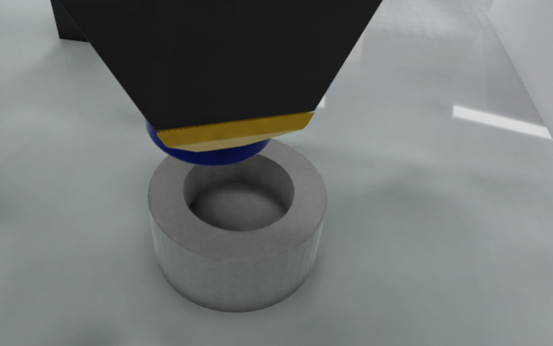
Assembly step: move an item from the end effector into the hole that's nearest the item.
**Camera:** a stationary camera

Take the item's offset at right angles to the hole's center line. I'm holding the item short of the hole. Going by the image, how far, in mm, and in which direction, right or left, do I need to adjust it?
11.0 mm, right
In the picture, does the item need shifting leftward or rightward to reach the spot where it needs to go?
It needs shifting rightward.
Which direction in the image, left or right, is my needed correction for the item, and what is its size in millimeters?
Right, 11.0 mm
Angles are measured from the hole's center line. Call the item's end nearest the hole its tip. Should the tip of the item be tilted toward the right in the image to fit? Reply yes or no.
yes
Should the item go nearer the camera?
No
